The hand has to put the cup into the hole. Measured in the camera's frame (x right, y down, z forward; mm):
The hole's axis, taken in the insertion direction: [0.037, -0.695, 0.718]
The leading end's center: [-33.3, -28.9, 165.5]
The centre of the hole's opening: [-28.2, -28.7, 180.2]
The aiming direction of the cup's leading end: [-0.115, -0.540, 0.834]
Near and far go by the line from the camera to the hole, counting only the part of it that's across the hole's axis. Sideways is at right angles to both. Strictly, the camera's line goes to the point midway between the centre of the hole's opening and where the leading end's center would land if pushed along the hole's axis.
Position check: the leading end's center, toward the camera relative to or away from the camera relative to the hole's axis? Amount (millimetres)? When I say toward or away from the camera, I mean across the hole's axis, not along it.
8 mm toward
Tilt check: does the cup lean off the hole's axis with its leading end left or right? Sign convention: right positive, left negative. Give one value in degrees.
-4
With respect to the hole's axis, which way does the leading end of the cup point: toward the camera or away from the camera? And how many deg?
13 degrees away
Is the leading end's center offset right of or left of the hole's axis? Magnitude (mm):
8 mm left
